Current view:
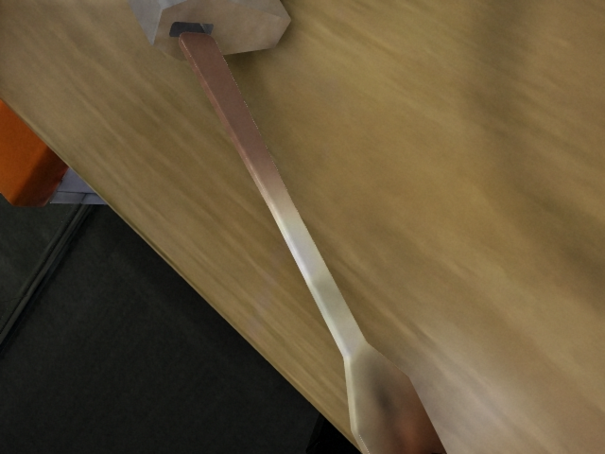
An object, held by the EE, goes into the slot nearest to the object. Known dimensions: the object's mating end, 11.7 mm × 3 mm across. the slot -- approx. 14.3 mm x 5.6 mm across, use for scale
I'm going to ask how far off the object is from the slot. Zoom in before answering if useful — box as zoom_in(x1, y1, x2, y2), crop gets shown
zoom_in(110, 0, 290, 180)
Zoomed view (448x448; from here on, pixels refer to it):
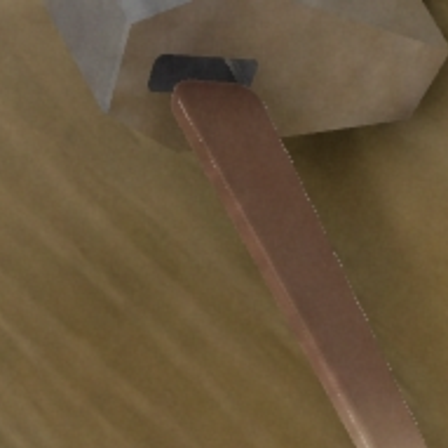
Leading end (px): [209, 87]
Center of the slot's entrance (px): [204, 75]
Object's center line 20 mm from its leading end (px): [279, 224]
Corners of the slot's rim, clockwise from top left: [156, 53], [261, 60], [246, 95], [145, 91]
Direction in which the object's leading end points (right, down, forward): [-0.46, -0.88, 0.12]
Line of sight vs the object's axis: 51°
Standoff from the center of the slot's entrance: 3 mm
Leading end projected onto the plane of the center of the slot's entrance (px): [198, 68]
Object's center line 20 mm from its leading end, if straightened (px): [286, 223]
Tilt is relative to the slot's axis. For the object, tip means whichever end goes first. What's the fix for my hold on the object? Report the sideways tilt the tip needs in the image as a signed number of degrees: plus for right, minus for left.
-2°
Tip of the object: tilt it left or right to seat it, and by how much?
Left by 2°
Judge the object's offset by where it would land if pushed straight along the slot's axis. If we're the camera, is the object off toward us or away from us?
toward us
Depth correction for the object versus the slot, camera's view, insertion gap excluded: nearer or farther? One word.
farther
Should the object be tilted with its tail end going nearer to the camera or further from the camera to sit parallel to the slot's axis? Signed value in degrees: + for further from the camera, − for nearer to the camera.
2
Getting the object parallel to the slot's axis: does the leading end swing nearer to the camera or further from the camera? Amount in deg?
2° nearer
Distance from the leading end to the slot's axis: 2 mm
